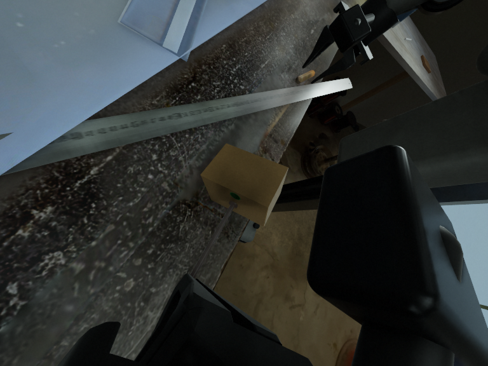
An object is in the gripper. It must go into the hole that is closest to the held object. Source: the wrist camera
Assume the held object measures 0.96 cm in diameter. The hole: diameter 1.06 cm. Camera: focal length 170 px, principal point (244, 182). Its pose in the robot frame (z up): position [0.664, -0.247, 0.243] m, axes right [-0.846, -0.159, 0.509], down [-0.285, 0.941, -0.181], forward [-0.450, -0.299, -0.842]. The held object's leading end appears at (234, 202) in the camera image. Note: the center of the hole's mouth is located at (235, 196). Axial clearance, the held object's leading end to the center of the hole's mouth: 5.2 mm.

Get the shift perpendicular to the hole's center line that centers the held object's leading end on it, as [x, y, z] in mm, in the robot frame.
[3.4, -1.5, 2.2]
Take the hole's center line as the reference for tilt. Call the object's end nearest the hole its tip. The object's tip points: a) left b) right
a
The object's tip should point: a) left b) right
b
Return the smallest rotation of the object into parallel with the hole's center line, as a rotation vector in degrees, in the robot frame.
[-3, 1, -2]
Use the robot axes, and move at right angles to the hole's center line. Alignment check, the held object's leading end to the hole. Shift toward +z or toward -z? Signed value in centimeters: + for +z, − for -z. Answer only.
0.22
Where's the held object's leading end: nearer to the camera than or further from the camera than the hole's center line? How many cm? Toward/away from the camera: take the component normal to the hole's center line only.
Unclear from this view: somewhere between 0.30 cm nearer and 0.90 cm further. A closer look or another angle would help.
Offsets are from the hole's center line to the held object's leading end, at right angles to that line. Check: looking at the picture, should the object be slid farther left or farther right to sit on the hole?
Farther left
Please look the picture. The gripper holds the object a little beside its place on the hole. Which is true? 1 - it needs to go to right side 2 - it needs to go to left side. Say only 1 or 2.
2
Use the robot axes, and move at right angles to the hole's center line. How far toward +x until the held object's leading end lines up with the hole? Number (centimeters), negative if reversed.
0.34
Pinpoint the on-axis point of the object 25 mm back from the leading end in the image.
(221, 225)
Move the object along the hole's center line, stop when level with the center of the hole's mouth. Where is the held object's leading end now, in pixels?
(236, 198)
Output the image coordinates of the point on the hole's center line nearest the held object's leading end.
(232, 200)
